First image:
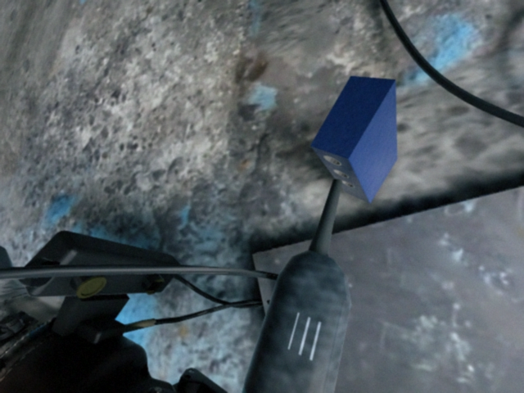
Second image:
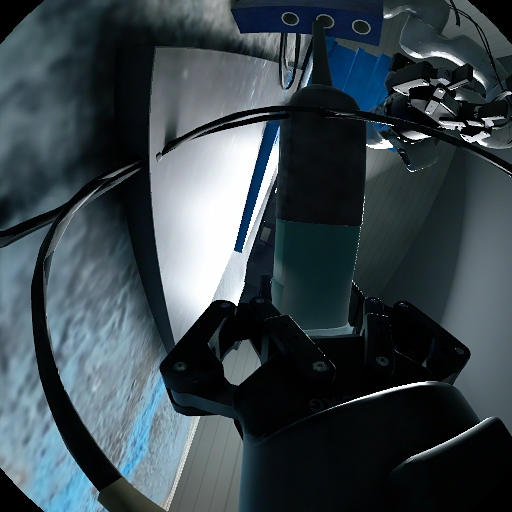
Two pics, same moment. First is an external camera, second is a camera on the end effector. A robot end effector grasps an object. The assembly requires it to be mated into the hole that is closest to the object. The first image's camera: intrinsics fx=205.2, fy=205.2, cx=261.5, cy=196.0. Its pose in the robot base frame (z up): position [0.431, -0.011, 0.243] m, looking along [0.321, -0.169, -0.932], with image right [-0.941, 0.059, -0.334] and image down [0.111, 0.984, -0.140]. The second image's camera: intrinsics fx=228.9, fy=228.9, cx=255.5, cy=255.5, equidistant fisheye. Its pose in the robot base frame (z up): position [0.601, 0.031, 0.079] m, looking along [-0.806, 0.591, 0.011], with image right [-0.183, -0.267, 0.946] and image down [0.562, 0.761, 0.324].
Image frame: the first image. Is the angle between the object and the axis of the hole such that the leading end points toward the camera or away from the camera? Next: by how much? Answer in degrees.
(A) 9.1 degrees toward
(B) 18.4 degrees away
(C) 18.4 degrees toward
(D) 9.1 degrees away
B
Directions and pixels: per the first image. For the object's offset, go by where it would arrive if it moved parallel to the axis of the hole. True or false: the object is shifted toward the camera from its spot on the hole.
False
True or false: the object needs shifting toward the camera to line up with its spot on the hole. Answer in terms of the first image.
True
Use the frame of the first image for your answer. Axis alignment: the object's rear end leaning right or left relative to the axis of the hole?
right
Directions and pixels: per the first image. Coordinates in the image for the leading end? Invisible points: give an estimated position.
(337, 181)
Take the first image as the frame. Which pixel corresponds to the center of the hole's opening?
(340, 173)
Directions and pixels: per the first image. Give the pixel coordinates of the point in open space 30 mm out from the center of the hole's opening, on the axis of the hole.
(321, 206)
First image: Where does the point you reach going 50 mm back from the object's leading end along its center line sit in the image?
(321, 239)
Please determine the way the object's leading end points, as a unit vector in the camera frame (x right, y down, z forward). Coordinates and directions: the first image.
[0.35, -0.88, 0.31]
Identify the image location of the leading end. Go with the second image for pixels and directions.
(317, 23)
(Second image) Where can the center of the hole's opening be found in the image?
(325, 21)
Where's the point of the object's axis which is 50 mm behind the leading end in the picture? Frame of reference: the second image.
(321, 75)
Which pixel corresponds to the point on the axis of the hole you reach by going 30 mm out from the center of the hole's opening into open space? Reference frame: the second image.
(317, 39)
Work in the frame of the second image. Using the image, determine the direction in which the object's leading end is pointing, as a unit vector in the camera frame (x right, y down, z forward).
[0.03, -0.96, -0.27]
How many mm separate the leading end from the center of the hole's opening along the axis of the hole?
5.6 mm
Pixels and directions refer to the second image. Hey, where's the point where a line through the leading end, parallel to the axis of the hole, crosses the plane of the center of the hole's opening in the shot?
(319, 20)
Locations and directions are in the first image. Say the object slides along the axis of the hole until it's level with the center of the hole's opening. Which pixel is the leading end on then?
(341, 175)
